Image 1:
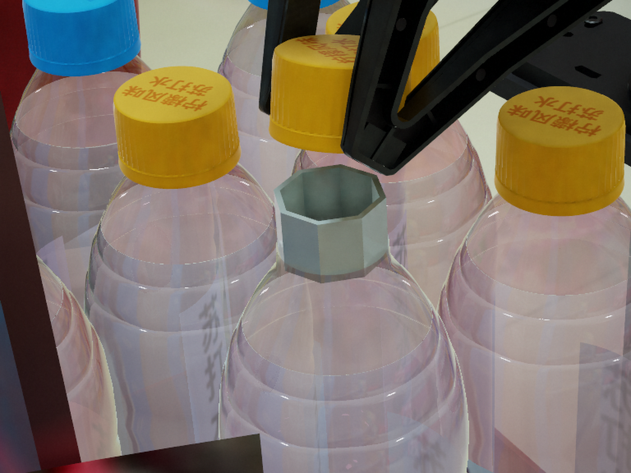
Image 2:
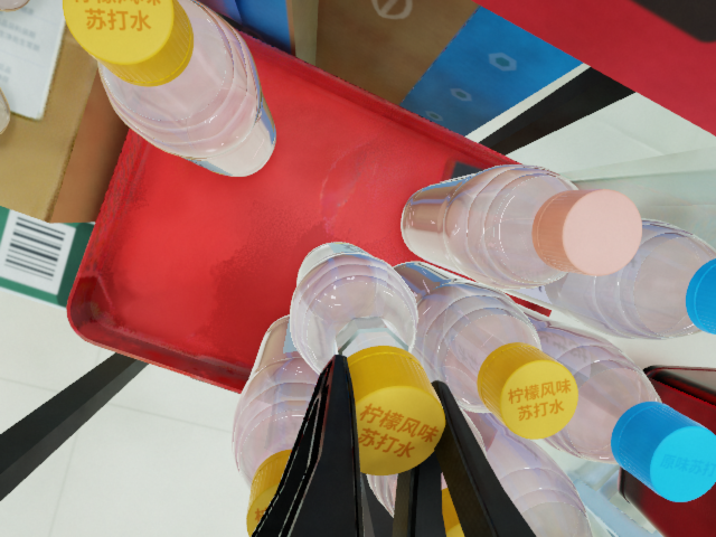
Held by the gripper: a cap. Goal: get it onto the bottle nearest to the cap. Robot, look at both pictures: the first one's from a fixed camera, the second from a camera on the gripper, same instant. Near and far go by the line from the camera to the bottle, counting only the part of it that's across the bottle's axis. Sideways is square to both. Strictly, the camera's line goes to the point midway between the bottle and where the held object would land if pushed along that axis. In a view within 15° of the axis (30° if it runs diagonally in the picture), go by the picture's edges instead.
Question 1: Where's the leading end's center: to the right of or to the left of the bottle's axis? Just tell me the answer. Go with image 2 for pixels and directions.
left

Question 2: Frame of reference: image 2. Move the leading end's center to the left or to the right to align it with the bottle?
right

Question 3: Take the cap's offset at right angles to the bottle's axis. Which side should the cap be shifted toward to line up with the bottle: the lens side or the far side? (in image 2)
the lens side

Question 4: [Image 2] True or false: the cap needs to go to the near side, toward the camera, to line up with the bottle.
True

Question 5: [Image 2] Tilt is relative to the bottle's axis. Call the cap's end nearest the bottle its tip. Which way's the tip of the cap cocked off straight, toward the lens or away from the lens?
Toward

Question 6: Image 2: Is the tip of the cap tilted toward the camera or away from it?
toward
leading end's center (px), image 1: x=339, y=132
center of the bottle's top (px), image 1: x=329, y=193
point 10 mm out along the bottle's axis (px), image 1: x=327, y=155
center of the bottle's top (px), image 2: x=373, y=363
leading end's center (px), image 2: x=377, y=390
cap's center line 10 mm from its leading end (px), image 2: x=385, y=412
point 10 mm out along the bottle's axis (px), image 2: x=378, y=374
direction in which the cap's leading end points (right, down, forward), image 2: [-0.18, -0.35, 0.92]
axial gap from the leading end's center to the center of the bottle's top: 14.5 mm
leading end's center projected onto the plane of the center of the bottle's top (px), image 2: x=370, y=372
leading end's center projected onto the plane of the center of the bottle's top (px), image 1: x=342, y=188

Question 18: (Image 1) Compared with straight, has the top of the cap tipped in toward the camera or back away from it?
It has tipped 13.1 degrees back away from the camera.

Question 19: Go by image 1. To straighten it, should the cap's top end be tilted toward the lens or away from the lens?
Toward the lens, 13.1 degrees.

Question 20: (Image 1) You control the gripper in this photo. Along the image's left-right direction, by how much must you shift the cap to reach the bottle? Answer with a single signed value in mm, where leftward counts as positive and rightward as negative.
+3.0 mm

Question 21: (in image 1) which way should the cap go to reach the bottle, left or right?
left
